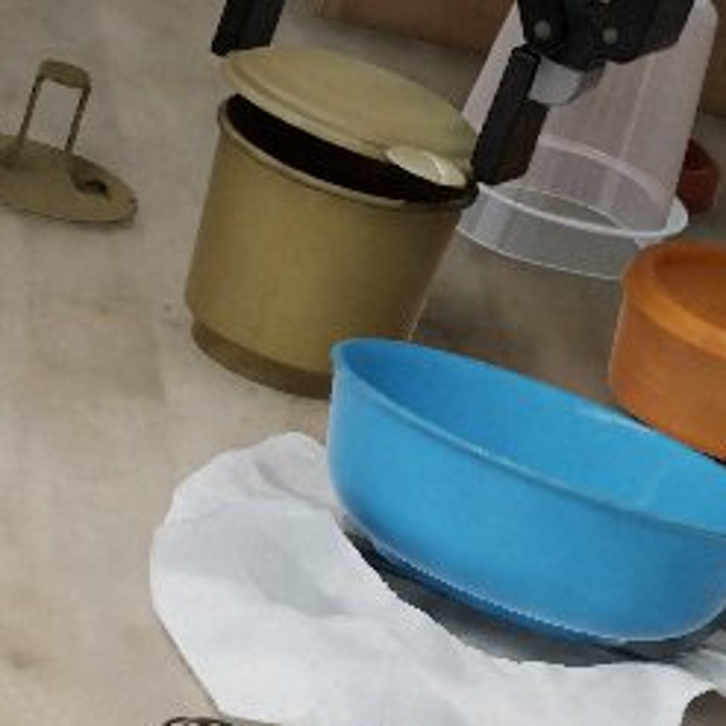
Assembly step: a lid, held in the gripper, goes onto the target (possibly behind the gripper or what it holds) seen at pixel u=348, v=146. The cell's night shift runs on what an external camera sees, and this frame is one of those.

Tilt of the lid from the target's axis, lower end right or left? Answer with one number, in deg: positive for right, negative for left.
-3.0

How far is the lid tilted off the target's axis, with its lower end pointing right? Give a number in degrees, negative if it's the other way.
-3.0

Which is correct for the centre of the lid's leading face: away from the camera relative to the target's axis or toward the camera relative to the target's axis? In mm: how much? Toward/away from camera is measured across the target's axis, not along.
Can't tell exactly from this view: probably between 2.0 mm away and 13.0 mm away. I'd look again from closer, or from another side.

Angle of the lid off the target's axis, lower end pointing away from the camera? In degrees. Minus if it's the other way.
-4.6

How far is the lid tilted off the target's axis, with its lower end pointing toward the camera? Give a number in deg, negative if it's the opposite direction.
4.6

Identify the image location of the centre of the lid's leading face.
[356, 118]

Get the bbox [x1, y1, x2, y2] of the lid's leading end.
[219, 58, 493, 179]

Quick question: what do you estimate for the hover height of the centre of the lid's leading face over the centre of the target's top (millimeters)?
5.7 mm

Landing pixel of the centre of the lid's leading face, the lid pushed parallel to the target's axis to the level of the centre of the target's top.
[350, 139]

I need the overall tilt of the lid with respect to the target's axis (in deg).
5.5°
